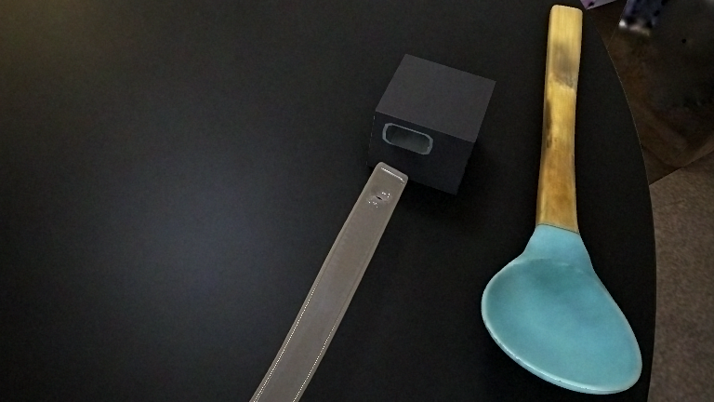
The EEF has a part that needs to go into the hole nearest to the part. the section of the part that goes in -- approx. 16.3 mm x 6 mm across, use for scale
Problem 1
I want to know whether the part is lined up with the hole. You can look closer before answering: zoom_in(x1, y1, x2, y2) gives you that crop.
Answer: zoom_in(310, 60, 510, 260)
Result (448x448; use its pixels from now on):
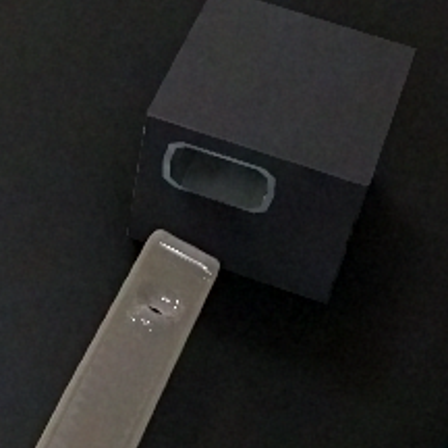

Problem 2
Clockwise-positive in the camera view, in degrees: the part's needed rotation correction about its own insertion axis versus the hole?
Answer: -12°

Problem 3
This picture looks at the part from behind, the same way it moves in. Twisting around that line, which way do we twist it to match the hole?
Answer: Counterclockwise.

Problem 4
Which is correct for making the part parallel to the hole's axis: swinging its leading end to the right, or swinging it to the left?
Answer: Left

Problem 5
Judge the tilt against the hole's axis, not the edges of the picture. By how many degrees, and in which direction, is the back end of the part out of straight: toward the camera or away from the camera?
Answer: 6°, toward the camera

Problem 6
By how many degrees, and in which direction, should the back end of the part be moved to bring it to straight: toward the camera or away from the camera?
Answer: 6°, away from the camera

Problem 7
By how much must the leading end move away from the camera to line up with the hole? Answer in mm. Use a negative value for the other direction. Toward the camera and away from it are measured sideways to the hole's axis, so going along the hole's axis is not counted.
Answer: -6

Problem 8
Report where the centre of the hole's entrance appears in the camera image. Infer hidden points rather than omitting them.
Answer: (218, 177)

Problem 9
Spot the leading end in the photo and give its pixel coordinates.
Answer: (186, 250)

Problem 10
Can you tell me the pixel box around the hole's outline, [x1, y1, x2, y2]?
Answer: [170, 147, 267, 207]

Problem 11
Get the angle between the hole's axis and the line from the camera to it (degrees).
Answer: 44 degrees

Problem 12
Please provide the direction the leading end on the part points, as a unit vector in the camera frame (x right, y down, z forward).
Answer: [0.35, -0.62, 0.70]

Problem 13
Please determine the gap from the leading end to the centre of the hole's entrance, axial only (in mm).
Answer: 17 mm

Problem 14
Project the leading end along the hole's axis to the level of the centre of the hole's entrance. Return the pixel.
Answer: (210, 196)

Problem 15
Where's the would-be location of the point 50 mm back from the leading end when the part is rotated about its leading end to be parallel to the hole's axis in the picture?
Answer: (102, 434)

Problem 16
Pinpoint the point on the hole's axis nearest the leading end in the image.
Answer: (193, 231)

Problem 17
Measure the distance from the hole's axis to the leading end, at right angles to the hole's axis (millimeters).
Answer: 6 mm
